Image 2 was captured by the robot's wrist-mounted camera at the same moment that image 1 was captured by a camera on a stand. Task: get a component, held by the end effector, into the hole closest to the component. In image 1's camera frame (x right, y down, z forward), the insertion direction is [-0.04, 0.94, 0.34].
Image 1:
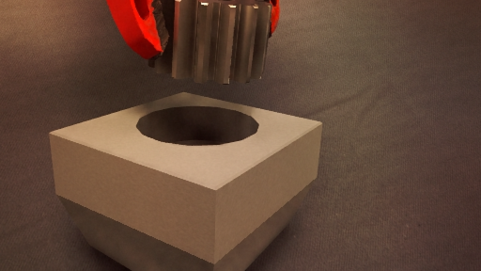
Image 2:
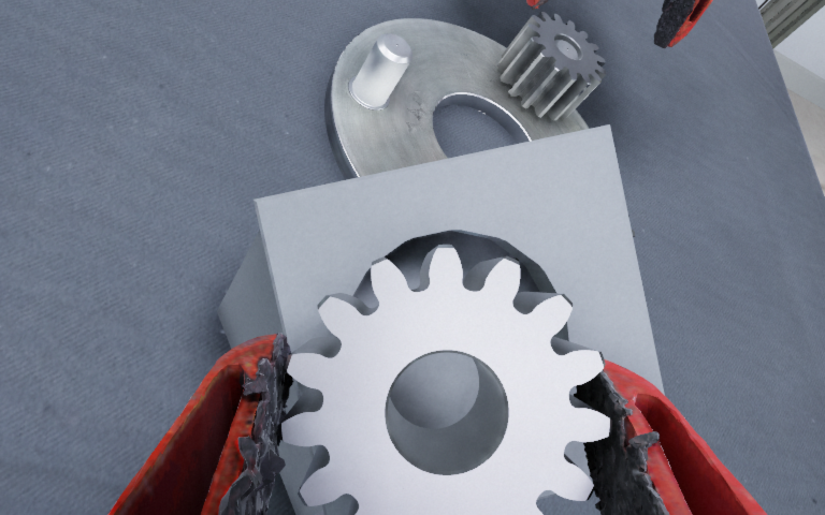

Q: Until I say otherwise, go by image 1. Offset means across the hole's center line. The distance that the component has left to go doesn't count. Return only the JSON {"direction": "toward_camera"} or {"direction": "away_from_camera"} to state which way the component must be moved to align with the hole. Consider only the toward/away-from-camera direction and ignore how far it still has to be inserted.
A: {"direction": "toward_camera"}
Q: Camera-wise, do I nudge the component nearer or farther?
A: nearer
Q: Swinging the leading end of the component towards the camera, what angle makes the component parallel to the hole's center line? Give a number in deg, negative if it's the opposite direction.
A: 2
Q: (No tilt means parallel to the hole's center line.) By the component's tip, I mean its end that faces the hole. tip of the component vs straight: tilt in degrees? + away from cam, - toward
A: +2°
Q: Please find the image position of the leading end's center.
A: [206, 68]
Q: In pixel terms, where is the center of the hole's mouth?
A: [198, 123]
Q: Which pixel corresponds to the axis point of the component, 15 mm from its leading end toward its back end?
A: [209, 27]
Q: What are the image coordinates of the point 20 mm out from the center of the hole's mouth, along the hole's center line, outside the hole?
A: [198, 69]
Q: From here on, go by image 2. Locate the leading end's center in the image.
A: [433, 382]
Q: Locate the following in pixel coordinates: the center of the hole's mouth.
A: [456, 345]
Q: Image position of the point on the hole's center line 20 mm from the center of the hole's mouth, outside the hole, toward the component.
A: [471, 365]
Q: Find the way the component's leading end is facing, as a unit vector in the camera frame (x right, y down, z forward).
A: [-0.04, 0.04, 1.00]
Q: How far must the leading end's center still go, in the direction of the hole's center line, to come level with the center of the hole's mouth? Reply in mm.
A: 19 mm
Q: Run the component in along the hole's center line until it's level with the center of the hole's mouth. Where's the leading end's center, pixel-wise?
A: [424, 360]
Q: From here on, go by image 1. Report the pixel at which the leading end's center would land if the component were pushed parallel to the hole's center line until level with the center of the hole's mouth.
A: [206, 118]
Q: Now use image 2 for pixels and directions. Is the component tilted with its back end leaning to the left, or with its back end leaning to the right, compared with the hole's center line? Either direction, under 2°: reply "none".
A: none
